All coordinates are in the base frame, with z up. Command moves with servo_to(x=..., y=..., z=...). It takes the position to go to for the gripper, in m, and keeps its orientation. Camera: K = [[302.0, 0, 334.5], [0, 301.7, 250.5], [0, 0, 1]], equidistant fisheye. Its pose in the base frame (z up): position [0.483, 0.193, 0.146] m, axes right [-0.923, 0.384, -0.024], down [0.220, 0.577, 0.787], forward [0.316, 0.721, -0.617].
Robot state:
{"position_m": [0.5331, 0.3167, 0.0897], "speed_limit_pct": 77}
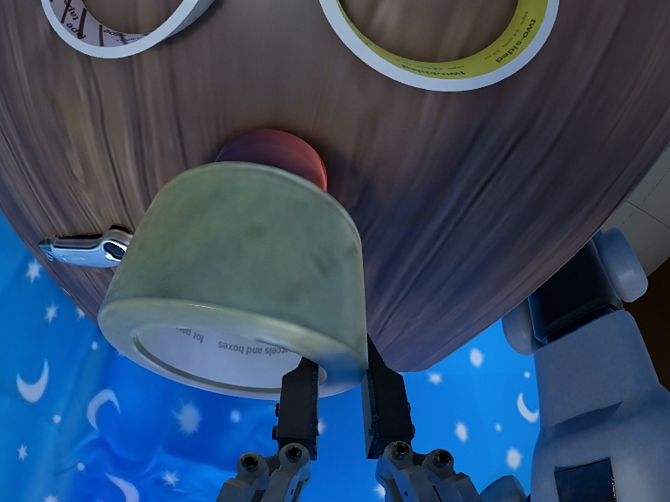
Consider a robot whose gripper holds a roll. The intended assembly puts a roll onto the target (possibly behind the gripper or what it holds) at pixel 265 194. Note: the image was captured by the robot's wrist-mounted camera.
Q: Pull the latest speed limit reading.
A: 77%
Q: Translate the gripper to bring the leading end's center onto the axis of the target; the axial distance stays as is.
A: servo_to(x=0.5248, y=0.3075, z=0.0897)
